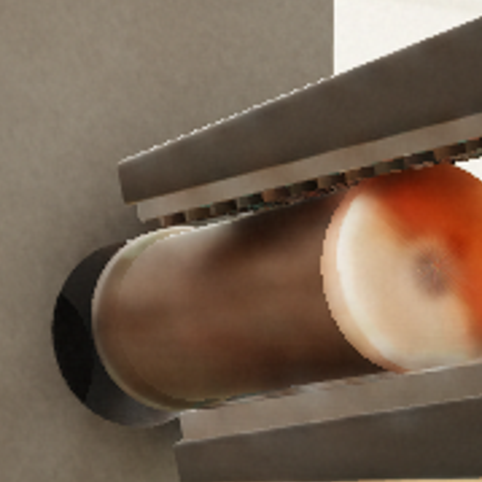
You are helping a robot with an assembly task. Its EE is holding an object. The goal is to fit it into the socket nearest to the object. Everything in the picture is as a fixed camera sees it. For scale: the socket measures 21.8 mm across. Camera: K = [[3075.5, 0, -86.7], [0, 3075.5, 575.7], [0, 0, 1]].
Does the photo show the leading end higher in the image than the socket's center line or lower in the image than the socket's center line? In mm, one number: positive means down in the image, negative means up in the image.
-0.6
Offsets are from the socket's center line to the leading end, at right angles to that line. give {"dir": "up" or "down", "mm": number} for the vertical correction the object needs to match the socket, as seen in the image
{"dir": "down", "mm": 0.6}
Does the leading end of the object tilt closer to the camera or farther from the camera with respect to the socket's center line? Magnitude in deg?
1° farther
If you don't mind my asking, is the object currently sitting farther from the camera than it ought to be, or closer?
farther
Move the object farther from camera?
No
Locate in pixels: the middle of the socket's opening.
(137, 334)
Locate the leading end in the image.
(171, 321)
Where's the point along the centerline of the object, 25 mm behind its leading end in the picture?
(273, 299)
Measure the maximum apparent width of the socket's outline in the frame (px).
187
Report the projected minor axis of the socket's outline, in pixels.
166
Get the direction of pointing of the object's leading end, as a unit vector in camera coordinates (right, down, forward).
[-0.36, 0.01, 0.93]
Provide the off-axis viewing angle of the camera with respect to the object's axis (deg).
26
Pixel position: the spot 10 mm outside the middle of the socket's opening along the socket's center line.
(175, 325)
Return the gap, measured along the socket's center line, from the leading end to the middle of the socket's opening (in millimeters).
6.5
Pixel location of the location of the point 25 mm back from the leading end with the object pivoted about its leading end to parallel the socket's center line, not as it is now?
(276, 298)
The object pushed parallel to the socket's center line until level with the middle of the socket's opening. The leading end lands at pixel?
(146, 326)
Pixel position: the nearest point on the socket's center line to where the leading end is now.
(161, 328)
